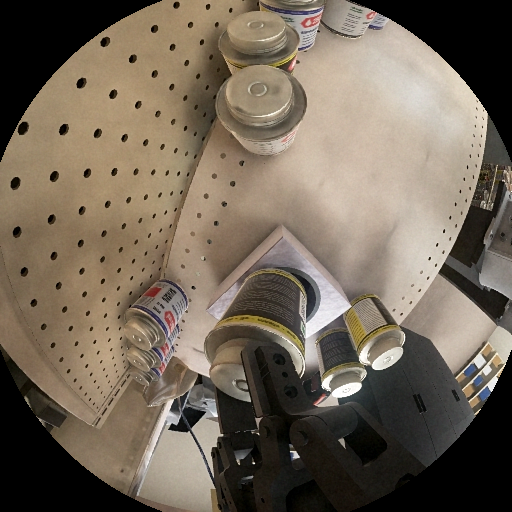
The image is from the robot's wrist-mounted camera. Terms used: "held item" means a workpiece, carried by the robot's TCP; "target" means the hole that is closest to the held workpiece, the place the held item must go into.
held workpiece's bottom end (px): (272, 299)
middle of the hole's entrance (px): (281, 302)
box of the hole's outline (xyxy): [247, 271, 315, 327]
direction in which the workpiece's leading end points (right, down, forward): [0.23, -0.31, 0.92]
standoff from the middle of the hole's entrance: 9.4 mm
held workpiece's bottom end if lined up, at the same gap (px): (281, 308)
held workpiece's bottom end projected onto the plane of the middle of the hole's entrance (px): (272, 294)

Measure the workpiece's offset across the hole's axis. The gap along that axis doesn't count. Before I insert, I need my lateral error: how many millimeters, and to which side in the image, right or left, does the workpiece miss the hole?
9.1 mm, left

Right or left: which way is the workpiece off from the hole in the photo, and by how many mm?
Left, 9.1 mm

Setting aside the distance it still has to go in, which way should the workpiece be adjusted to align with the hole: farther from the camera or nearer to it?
Farther

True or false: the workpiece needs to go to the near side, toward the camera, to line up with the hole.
False

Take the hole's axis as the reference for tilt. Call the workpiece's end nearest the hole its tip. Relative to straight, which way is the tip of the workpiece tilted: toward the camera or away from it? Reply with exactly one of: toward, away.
away
